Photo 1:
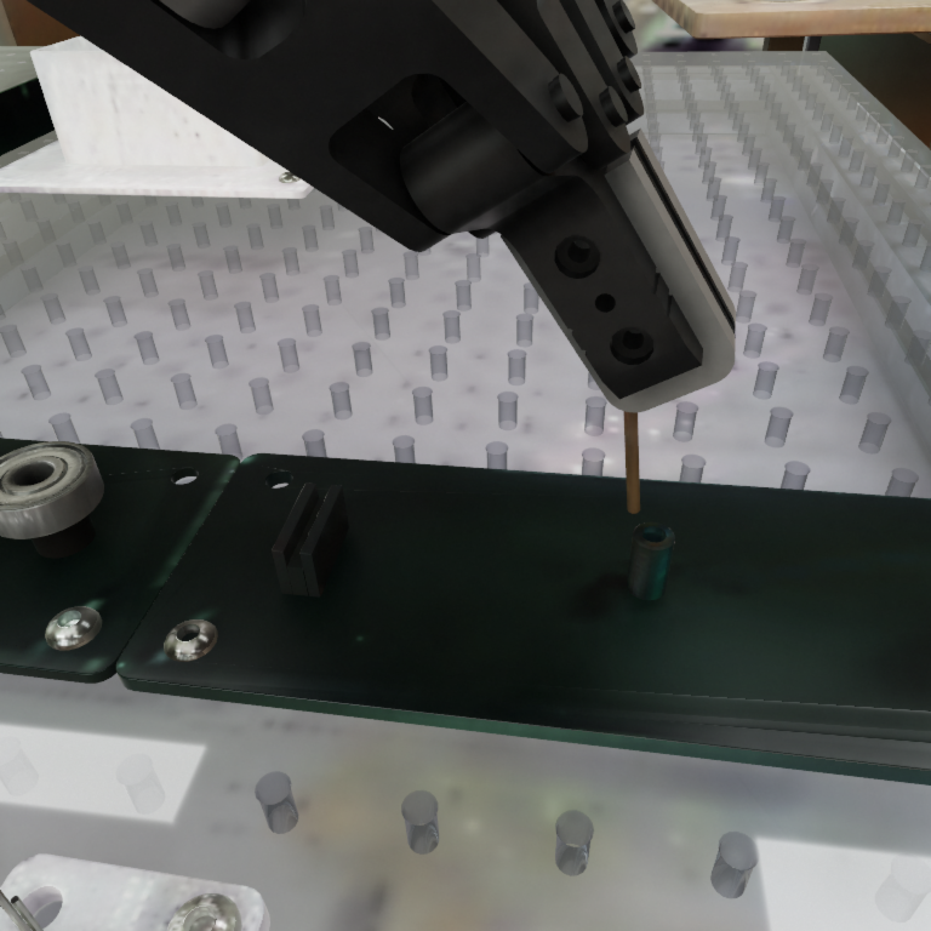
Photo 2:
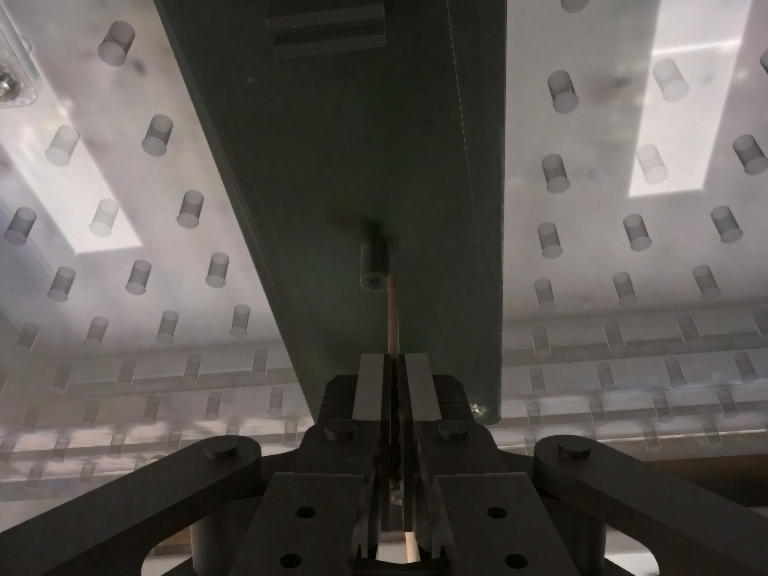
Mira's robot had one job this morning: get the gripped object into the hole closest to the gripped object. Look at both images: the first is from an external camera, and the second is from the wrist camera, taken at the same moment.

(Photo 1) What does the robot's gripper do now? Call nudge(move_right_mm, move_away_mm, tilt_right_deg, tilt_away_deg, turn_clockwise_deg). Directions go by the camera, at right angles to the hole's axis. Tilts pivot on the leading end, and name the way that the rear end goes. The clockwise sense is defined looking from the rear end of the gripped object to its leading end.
nudge(4.4, -4.4, 7, 0, 0)
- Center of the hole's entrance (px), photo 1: (654, 534)
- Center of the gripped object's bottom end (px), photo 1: (633, 510)
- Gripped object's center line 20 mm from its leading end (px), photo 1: (631, 425)
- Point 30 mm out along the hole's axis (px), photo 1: (674, 401)
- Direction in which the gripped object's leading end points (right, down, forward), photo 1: [0.15, 0.80, 0.58]
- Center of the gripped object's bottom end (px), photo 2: (392, 276)
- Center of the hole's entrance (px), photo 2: (375, 283)
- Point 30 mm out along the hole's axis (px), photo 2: (375, 379)
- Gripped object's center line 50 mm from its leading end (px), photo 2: (395, 438)
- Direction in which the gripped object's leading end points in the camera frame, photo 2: [0.00, -0.66, 0.75]
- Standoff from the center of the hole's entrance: 1.5 mm
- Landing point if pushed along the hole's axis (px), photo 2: (392, 272)
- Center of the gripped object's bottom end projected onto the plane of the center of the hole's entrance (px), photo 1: (633, 516)
